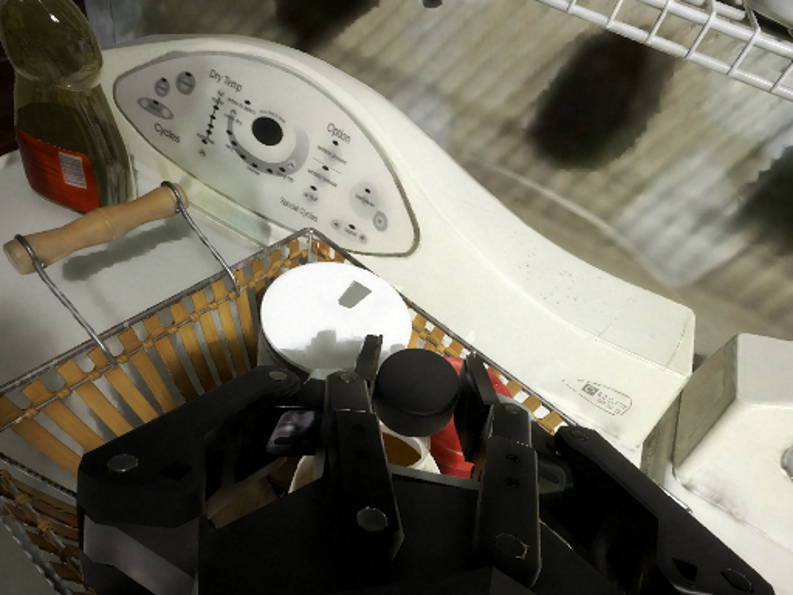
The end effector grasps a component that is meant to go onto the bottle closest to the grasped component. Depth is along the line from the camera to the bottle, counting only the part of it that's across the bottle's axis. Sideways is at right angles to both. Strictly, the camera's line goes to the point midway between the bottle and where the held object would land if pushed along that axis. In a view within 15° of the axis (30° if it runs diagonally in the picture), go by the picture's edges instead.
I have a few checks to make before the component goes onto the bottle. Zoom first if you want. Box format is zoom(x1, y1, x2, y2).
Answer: zoom(300, 320, 490, 510)
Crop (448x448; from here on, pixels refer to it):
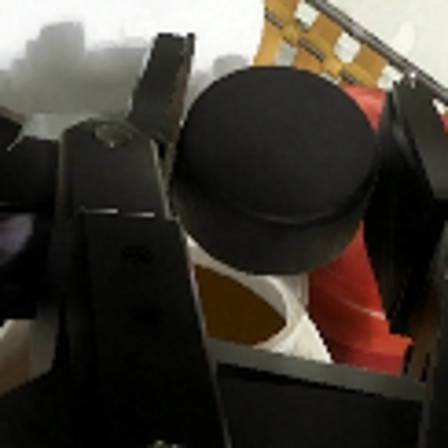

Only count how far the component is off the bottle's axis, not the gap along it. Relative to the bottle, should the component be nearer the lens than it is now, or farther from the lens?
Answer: Nearer

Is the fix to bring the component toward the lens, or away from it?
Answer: Toward the lens, 7 mm.

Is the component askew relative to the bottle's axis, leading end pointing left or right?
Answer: Right

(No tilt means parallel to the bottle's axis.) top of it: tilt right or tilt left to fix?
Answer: right
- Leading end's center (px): [267, 191]
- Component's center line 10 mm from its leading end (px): [279, 152]
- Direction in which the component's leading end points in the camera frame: [-0.15, 0.71, 0.69]
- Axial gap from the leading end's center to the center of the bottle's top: 15 mm
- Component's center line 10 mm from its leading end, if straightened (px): [286, 154]
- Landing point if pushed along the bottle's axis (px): [242, 241]
